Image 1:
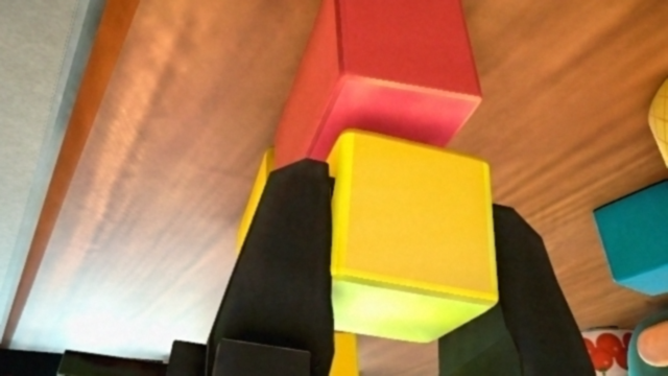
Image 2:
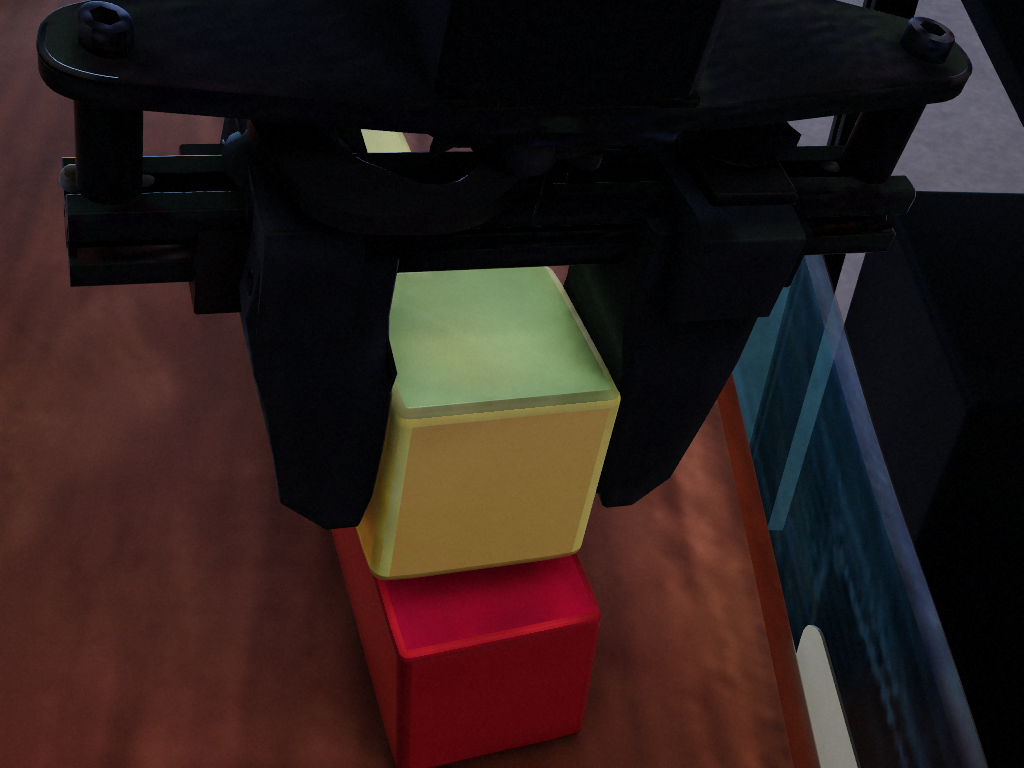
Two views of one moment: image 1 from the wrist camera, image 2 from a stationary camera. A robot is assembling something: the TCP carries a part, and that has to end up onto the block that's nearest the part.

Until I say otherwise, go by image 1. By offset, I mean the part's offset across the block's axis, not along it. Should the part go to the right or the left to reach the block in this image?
The left

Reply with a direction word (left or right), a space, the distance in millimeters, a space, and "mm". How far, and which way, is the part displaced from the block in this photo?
right 6 mm

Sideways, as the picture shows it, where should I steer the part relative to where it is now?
Further left

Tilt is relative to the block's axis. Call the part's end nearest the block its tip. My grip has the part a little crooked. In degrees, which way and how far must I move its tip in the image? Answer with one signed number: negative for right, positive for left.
7°

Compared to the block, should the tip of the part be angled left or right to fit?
Left.

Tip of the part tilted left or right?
Right

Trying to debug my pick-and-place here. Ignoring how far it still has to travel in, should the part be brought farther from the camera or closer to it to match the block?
Farther

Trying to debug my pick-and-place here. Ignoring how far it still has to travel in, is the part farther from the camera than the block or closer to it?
Closer

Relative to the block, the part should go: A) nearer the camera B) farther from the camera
B
